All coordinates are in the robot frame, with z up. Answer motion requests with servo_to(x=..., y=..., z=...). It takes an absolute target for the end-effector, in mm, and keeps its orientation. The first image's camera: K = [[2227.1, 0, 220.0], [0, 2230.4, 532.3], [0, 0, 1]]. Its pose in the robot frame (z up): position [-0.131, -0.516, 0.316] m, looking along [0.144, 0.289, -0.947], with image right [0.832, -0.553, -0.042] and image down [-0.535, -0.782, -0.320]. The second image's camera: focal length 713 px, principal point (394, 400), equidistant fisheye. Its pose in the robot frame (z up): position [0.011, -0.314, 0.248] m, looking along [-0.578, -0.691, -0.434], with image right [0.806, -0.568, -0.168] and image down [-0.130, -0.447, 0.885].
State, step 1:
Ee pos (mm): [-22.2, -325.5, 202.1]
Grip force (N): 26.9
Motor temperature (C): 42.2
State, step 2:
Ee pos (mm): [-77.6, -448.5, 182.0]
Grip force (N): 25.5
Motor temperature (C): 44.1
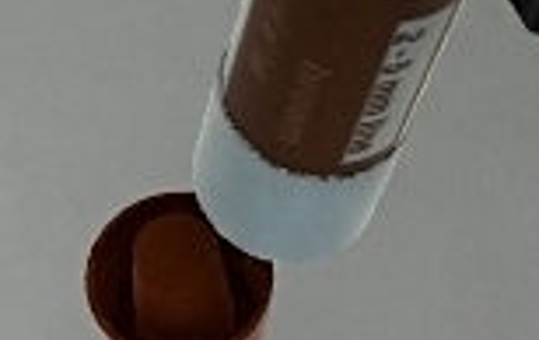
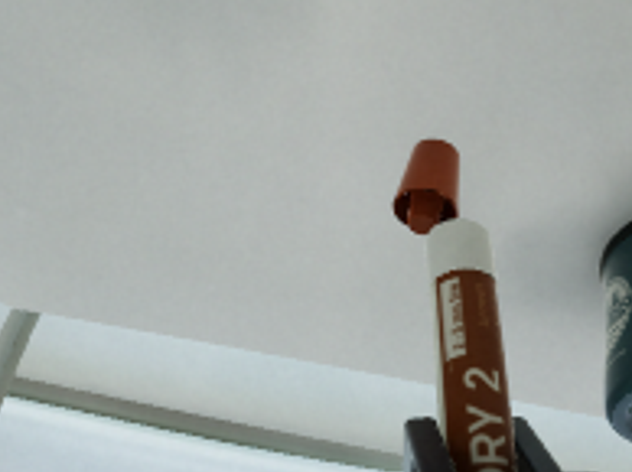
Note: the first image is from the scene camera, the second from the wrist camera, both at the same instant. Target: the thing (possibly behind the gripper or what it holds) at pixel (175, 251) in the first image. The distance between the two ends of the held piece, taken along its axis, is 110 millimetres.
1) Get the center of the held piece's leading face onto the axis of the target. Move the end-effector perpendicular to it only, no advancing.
servo_to(x=-88.5, y=-445.8, z=182.0)
